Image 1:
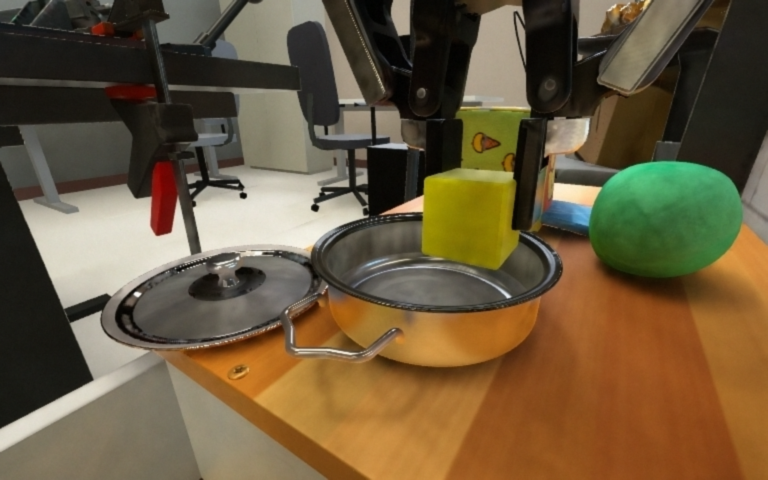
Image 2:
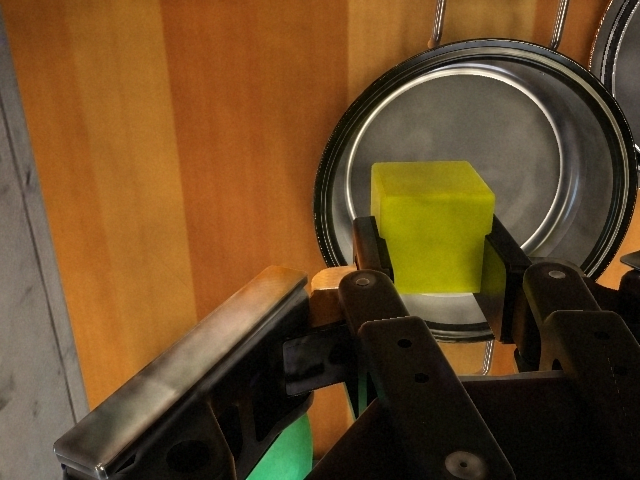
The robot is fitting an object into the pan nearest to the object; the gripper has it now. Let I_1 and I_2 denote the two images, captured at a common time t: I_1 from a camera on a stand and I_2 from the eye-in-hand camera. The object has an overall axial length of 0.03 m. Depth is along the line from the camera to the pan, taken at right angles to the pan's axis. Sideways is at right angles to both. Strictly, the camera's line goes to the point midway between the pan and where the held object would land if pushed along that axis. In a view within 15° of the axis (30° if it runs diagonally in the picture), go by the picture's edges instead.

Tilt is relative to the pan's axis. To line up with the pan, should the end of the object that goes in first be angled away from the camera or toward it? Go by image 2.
away
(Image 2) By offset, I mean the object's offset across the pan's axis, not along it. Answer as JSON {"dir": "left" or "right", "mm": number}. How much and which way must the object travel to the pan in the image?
{"dir": "right", "mm": 14.5}
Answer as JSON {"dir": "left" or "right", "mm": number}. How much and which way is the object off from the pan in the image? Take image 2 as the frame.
{"dir": "left", "mm": 14.5}
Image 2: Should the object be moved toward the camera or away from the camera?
away from the camera
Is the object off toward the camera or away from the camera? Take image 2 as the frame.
toward the camera
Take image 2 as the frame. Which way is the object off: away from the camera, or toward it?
toward
